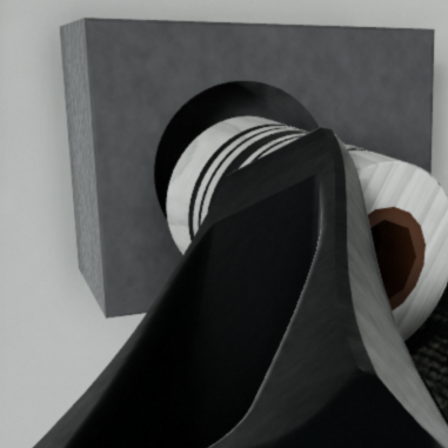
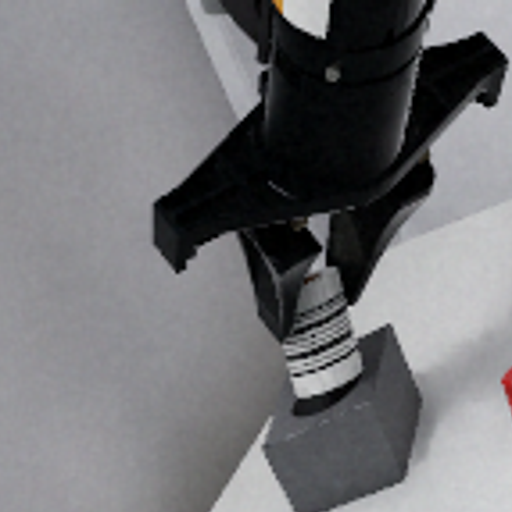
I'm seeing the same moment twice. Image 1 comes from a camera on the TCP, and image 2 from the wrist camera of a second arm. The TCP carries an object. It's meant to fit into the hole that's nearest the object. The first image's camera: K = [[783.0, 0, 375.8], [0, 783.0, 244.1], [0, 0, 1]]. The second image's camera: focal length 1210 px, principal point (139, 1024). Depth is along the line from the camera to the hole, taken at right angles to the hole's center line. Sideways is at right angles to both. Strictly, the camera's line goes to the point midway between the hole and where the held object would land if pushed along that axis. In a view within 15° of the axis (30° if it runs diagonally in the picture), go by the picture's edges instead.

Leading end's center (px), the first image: (243, 198)
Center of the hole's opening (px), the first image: (246, 173)
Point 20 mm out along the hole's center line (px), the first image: (279, 186)
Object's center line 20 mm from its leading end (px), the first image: (295, 222)
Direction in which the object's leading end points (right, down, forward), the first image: [-0.62, -0.28, 0.74]
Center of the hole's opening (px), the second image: (326, 391)
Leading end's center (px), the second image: (329, 381)
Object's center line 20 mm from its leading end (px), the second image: (317, 339)
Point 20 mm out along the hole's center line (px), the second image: (309, 355)
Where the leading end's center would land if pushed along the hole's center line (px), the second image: (333, 390)
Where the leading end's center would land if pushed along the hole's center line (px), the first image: (236, 194)

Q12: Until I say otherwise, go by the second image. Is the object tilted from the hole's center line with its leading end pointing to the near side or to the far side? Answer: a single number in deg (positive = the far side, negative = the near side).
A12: -9

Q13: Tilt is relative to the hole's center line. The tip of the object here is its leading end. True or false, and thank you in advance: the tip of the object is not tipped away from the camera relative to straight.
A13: True

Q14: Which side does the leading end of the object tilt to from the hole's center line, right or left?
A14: Left

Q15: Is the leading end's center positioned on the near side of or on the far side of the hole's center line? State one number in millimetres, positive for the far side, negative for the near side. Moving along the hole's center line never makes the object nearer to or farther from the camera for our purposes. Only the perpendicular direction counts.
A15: -4

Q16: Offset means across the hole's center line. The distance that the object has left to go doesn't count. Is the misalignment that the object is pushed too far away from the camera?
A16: No

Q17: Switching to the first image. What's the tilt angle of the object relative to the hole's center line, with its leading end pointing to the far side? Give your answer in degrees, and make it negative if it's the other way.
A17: -13

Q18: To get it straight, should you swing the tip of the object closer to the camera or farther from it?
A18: farther
